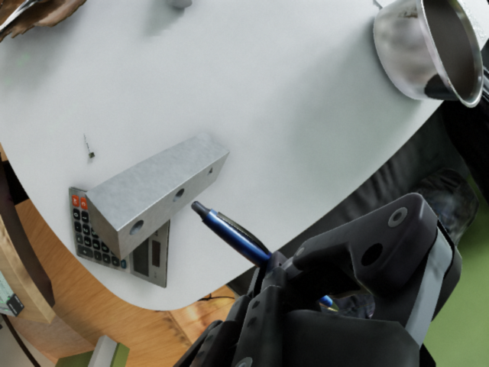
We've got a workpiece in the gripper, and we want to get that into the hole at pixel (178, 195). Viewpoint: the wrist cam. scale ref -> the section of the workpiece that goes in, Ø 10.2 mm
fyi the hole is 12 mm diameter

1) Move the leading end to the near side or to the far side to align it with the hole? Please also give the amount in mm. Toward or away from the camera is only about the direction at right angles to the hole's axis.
Unclear from this view: somewhere between 17.0 mm to the far side and 27.0 mm to the far side. A closer look or another angle would help.
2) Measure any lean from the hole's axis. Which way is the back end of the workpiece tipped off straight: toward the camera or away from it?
The back end is tipped away from the camera.
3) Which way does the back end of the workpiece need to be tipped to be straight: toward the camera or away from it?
The back end needs to be tipped toward the camera.
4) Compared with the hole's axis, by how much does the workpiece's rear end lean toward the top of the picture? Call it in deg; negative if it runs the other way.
-1
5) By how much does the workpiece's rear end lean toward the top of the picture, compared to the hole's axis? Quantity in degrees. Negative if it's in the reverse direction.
-1
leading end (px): [192, 203]
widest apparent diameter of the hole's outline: 17 px
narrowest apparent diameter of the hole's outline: 5 px
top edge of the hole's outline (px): [184, 188]
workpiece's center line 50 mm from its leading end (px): [255, 252]
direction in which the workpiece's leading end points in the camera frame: [-0.76, -0.64, -0.11]
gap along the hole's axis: 16.1 mm
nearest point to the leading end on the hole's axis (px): [196, 209]
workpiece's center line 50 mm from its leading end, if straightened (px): [260, 254]
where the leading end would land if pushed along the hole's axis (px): [173, 186]
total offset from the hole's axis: 19.0 mm
